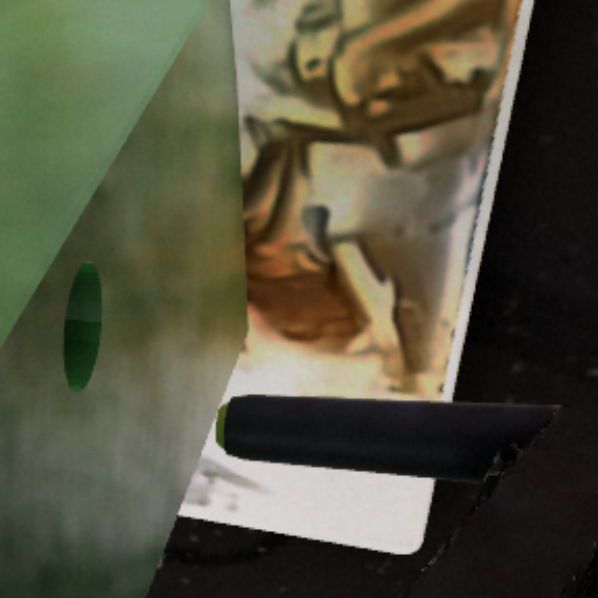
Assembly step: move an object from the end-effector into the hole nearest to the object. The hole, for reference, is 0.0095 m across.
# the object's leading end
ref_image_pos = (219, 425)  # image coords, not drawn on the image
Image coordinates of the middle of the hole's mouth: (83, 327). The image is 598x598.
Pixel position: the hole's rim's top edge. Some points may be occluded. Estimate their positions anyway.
(89, 261)
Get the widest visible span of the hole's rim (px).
131 px
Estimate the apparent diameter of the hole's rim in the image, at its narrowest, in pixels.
37 px
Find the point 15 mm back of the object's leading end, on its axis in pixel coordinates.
(415, 438)
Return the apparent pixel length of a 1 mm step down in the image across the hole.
13.9
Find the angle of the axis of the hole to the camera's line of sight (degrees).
74.0 deg
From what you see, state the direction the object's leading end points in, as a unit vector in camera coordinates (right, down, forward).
[-1.00, -0.05, 0.07]
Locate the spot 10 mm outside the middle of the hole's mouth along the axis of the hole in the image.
(218, 335)
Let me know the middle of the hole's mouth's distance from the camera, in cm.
13.9 cm
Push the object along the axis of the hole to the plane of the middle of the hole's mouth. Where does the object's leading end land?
(102, 417)
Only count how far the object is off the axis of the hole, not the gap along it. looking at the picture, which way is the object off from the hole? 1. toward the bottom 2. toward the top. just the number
1
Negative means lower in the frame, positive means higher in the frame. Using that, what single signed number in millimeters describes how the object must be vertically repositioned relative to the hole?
+7 mm
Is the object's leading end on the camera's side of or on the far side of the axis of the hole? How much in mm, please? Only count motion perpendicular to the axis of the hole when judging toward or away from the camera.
far side, 7 mm
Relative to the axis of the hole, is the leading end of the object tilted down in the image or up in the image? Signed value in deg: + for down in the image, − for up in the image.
-0.2
